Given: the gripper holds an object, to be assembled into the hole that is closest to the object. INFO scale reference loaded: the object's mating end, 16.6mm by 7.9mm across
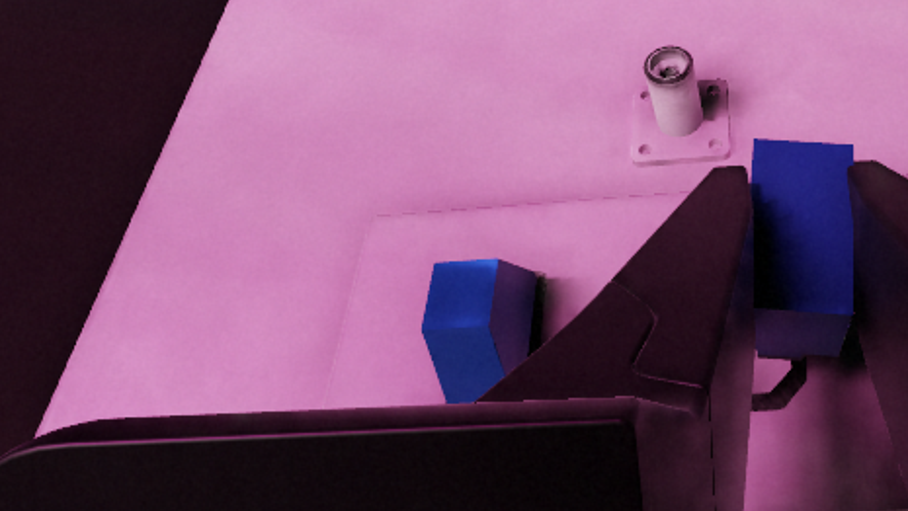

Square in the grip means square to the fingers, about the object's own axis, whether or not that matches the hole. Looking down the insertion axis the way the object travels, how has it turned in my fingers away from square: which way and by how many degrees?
Clockwise, 6.9 degrees
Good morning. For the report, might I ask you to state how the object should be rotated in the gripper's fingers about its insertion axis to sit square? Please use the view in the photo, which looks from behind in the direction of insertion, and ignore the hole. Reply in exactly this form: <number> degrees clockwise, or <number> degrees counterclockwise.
6.9 degrees counterclockwise
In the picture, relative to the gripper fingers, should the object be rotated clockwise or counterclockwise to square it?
It should be rotated counterclockwise.
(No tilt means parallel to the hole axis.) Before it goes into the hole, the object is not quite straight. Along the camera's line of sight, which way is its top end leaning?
Toward the camera
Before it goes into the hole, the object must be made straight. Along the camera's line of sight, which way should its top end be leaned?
Away from the camera
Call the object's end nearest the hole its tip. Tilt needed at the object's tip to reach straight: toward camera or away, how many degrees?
Toward, 7.3°
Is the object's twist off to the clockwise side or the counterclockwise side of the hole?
clockwise
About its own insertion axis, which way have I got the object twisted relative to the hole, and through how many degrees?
Clockwise, through 6.5 degrees.
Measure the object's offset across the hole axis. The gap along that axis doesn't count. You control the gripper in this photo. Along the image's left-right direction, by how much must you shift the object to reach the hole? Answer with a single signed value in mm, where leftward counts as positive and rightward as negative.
+5 mm
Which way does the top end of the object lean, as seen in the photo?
Right
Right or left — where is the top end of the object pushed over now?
It is pushed over to the right.
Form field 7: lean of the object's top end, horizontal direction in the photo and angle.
Right, 4.2°
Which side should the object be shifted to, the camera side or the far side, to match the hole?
The camera side, 2 mm.
